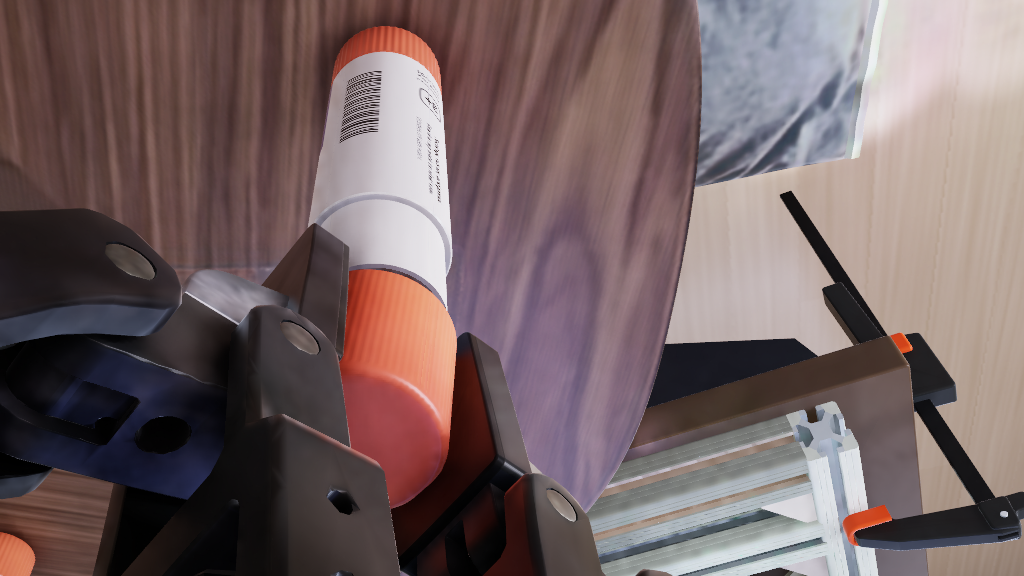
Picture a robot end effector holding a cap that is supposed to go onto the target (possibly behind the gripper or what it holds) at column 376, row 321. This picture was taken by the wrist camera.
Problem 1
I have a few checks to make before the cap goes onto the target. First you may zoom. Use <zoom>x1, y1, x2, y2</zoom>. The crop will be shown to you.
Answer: <zoom>180, 200, 540, 560</zoom>
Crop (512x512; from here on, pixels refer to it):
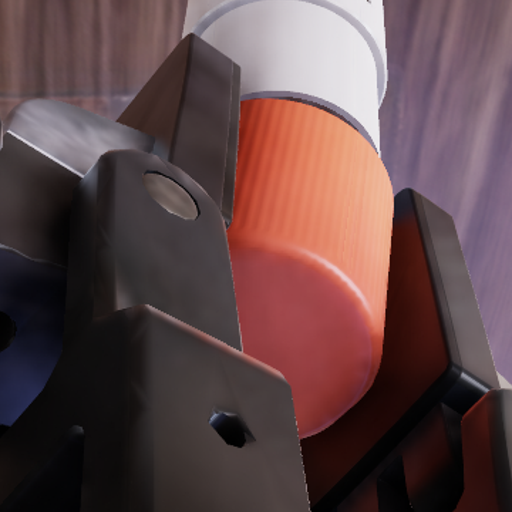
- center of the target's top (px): (279, 173)
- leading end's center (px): (274, 200)
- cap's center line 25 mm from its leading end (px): (244, 347)
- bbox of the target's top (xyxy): [174, 90, 380, 247]
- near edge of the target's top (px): (283, 89)
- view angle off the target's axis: 39 degrees
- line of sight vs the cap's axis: 35 degrees
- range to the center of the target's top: 15.0 cm
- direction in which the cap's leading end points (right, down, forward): [-0.02, -0.51, 0.86]
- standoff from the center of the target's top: 5.6 mm
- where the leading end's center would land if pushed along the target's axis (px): (276, 169)
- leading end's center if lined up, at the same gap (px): (277, 204)

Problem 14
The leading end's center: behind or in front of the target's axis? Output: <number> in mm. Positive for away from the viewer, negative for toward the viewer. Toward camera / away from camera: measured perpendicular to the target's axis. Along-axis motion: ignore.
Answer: -0.6

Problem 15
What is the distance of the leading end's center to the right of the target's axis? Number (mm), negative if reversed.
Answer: -0.4

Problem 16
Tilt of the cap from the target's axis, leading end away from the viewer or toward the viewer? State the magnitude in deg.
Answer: away, 6 degrees

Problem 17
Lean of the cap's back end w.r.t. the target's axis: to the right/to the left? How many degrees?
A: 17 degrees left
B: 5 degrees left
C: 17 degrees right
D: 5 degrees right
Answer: B

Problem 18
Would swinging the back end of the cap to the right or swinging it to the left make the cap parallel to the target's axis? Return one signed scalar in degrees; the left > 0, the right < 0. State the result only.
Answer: -5
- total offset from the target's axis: 0.7 mm
